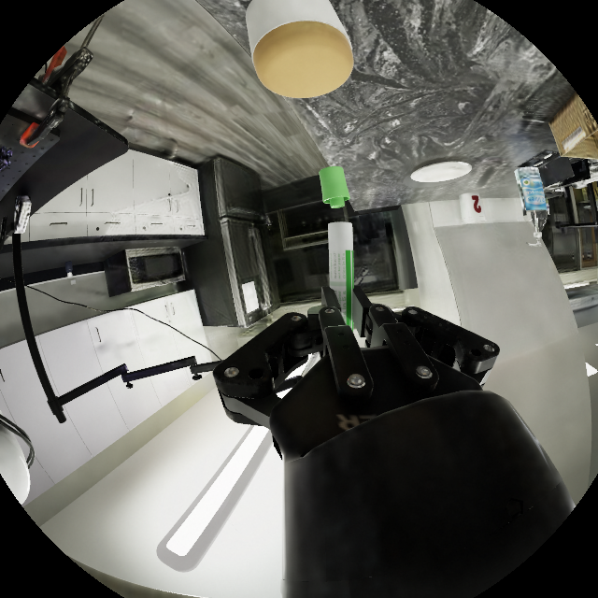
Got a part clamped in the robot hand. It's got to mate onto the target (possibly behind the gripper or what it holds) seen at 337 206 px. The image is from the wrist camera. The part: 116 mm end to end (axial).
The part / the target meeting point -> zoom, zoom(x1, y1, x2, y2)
zoom(280, 170, 380, 270)
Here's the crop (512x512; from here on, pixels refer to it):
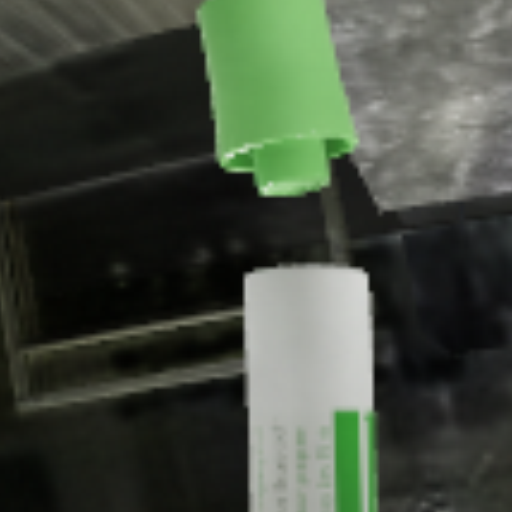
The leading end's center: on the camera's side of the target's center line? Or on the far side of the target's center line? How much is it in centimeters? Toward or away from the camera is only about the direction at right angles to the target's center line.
Unclear from this view: somewhere between 0.20 cm to the far side and 1.60 cm to the far side. A closer look or another angle would help.
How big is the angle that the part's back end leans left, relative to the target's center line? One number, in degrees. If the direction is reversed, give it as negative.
7
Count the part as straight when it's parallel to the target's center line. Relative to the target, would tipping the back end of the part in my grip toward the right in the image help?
Yes
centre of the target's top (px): (294, 188)
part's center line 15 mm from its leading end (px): (310, 382)
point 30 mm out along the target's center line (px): (332, 408)
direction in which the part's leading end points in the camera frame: [-0.04, -0.99, -0.17]
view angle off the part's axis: 82°
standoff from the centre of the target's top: 1.11 cm
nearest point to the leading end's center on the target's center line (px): (309, 268)
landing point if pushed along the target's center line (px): (291, 195)
